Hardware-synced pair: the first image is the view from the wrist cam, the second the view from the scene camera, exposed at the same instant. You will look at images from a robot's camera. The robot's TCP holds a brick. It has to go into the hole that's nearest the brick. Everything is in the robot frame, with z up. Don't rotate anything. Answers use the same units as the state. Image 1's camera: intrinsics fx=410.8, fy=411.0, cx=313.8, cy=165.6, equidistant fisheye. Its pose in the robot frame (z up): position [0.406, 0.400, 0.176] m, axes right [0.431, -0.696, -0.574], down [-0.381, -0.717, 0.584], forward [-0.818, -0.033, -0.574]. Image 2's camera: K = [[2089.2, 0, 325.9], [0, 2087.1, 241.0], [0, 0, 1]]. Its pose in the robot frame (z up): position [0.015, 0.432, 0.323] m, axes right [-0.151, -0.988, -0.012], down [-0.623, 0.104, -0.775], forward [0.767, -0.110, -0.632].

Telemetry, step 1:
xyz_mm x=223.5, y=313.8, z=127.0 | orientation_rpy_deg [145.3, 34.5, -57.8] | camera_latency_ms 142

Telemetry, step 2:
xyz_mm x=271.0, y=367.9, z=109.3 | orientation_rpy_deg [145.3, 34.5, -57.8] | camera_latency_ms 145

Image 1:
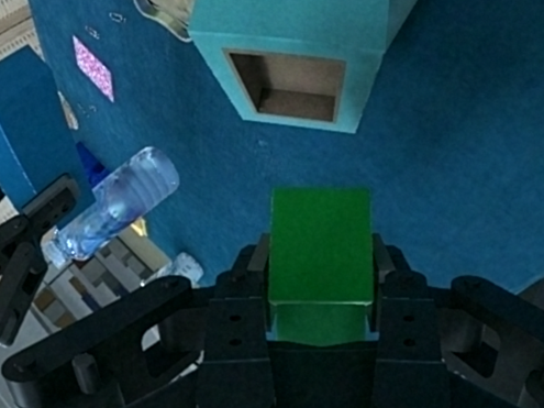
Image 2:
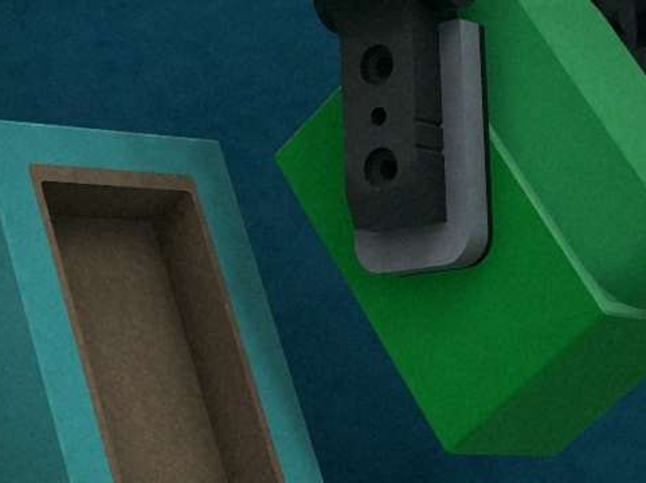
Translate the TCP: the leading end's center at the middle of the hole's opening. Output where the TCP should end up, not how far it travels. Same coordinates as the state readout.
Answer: x=286.4, y=408.9, z=91.3
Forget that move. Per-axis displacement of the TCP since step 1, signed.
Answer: x=47.5, y=54.1, z=-17.7
